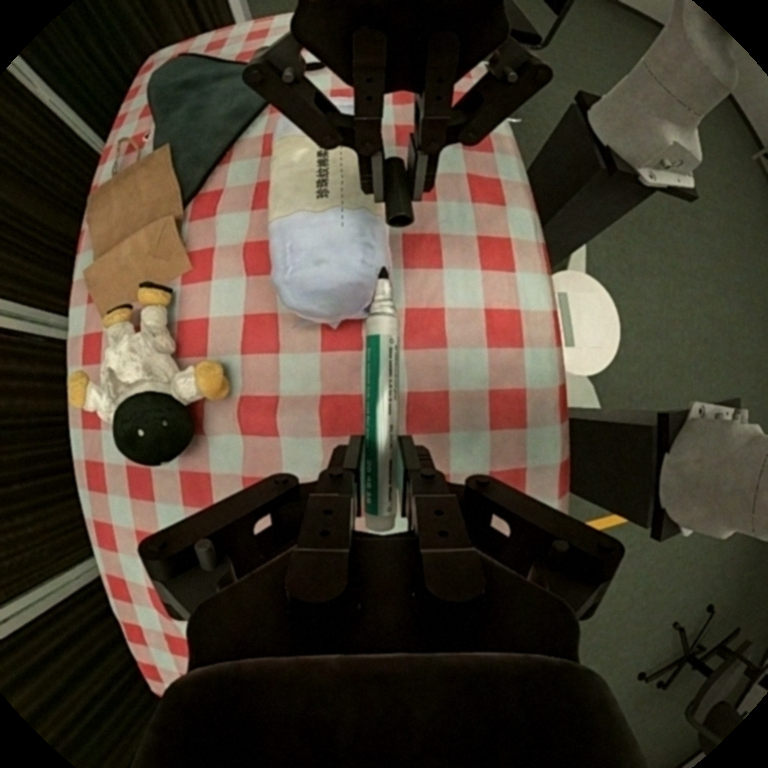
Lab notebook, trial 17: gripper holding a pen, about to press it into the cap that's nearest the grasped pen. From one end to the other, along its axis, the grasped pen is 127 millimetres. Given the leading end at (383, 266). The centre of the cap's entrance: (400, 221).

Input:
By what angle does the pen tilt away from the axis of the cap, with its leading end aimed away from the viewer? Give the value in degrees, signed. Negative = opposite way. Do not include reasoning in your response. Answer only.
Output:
+1

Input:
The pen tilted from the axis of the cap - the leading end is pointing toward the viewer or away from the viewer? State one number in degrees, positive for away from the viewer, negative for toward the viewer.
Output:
+1

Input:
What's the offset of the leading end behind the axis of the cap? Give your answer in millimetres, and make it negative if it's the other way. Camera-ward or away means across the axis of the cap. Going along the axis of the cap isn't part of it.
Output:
-14

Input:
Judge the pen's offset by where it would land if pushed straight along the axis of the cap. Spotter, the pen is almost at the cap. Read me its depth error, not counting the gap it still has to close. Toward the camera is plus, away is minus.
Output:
+14 mm

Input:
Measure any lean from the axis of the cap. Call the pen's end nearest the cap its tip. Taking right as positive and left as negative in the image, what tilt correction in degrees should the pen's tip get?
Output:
-5°

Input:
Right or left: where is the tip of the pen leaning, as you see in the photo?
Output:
right

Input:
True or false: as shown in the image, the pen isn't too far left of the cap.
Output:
False
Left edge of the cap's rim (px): (388, 222)
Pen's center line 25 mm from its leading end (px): (383, 315)
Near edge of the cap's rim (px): (399, 215)
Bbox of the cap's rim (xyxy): [388, 215, 411, 226]
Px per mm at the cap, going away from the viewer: 0.8
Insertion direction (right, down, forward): [-0.08, -1.00, 0.03]
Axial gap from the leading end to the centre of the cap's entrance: 33 mm
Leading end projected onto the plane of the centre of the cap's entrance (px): (378, 210)
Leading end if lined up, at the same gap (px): (405, 274)
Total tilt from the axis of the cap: 5°
